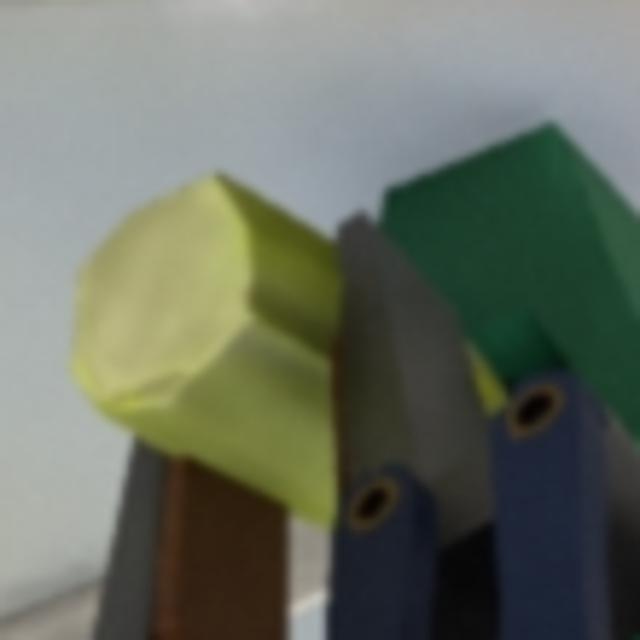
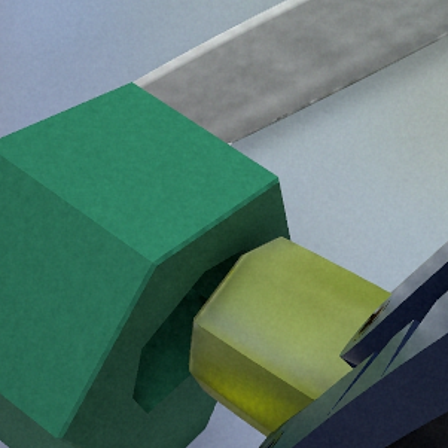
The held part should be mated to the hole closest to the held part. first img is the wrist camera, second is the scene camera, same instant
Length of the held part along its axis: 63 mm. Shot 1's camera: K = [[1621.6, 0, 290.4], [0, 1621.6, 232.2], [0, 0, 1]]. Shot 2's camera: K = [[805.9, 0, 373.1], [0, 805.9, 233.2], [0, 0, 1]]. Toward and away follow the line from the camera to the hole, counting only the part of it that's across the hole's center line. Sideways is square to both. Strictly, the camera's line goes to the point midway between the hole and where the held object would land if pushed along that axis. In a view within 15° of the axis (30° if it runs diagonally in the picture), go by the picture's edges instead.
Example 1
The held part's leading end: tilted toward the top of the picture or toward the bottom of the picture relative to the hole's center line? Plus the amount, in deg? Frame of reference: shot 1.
Up, 3°
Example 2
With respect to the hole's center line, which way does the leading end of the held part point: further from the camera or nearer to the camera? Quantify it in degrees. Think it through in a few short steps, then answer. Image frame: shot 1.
Leading end at [428, 453]
50 mm back along its center line: [224, 325]
If it were straight, that would be at [213, 293]
The difference has a component of 26.8 px nearer to the camera
At about 5.16 px/mm, that's 26.8 / 5.16 = 5.2 mm
Its rear end leans asin(5.2 / 50) = 6° that way, so its leading end points further from the camera
Answer: Further, 6°
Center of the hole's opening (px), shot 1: [475, 423]
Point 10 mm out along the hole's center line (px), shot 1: [439, 394]
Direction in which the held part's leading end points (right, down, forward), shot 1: [0.56, 0.41, 0.72]
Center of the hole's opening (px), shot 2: [196, 328]
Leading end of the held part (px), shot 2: [238, 308]
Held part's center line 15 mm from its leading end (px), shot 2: [303, 349]
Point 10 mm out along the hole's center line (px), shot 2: [238, 359]
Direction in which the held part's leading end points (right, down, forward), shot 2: [-0.83, -0.47, 0.31]
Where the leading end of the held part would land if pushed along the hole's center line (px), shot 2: [219, 294]
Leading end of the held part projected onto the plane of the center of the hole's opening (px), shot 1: [445, 465]
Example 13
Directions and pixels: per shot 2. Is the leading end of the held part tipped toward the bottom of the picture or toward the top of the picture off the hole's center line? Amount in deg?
Down, 2°
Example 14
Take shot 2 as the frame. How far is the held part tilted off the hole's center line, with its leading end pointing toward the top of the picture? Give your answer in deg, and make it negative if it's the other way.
-2
